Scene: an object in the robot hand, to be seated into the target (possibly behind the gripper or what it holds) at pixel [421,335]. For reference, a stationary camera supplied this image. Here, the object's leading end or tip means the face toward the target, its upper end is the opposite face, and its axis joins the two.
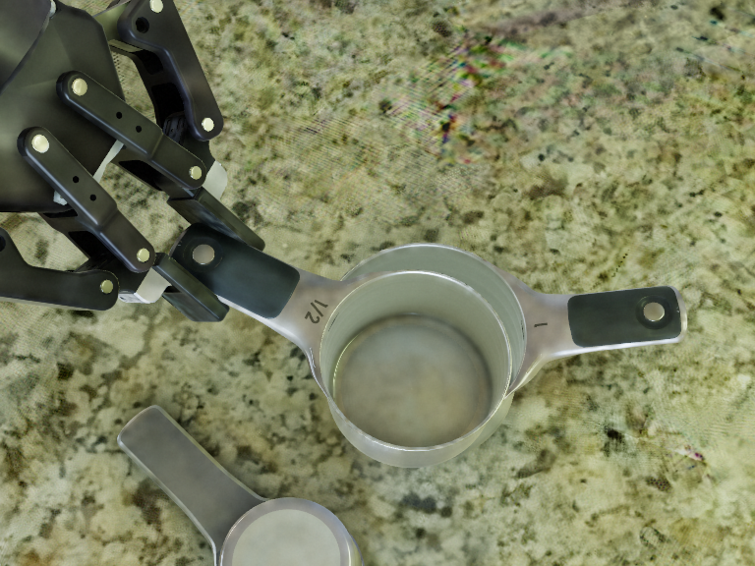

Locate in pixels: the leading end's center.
(410, 389)
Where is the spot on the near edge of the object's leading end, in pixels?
(419, 468)
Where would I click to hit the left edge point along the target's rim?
(318, 348)
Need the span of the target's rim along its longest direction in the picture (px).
205
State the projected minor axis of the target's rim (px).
185
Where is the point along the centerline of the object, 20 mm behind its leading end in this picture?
(413, 371)
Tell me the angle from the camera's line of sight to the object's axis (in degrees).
20
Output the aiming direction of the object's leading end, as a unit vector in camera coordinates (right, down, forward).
[-0.03, 0.41, 0.91]
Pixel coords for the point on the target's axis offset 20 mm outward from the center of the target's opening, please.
(419, 314)
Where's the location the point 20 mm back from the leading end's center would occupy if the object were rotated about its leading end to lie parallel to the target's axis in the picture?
(407, 368)
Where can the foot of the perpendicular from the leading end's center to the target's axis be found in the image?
(420, 329)
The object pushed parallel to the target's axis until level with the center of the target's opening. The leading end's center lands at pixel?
(411, 395)
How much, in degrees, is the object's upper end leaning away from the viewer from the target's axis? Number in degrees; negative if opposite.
-4
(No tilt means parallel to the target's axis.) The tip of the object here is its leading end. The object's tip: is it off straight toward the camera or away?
Away, by 4°.
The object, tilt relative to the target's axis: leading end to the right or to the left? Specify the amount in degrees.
6° left
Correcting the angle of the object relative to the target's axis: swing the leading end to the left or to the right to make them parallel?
right
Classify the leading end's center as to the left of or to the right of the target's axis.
left
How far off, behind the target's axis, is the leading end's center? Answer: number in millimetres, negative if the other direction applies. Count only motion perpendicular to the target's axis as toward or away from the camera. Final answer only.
-25.4
